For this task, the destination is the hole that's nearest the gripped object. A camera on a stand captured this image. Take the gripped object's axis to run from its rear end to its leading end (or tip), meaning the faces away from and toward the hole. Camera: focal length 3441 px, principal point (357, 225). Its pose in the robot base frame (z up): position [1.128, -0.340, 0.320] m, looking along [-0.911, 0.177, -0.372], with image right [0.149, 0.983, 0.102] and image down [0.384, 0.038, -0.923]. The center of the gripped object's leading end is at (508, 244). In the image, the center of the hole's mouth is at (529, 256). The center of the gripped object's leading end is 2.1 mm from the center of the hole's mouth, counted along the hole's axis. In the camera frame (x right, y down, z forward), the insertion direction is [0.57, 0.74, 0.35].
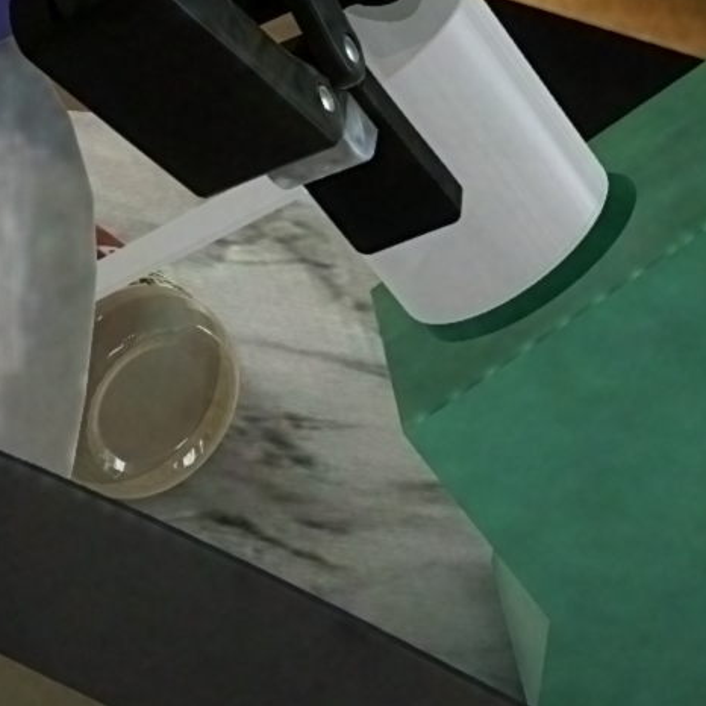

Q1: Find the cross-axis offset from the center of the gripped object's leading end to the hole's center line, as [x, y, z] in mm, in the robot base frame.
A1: [5.6, 1.6, 1.8]

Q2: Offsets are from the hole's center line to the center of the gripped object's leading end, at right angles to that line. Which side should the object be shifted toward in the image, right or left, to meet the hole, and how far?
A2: Right, 2 mm

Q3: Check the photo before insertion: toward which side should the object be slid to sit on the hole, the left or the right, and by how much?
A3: The right, 2 mm

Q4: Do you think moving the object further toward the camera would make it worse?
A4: No

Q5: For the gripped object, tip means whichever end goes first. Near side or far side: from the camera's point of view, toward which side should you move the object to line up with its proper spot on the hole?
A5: Near side

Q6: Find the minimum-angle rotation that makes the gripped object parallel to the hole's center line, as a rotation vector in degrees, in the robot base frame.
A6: [0, -1, -1]

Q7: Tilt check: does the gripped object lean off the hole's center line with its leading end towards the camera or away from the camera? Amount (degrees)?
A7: Away, 2°

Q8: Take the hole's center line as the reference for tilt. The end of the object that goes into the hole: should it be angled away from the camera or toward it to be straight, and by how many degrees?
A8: Toward the camera, 2°

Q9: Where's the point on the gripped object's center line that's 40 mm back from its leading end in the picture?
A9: (388, 83)

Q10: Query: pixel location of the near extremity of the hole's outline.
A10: (560, 296)

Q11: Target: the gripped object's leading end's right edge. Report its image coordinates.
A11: (606, 172)

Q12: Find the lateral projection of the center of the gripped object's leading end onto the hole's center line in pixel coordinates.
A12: (523, 247)

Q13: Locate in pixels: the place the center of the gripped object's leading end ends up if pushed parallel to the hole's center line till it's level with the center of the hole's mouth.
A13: (514, 252)

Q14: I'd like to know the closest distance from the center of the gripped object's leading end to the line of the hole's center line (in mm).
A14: 6 mm

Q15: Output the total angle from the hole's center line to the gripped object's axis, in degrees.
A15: 2°
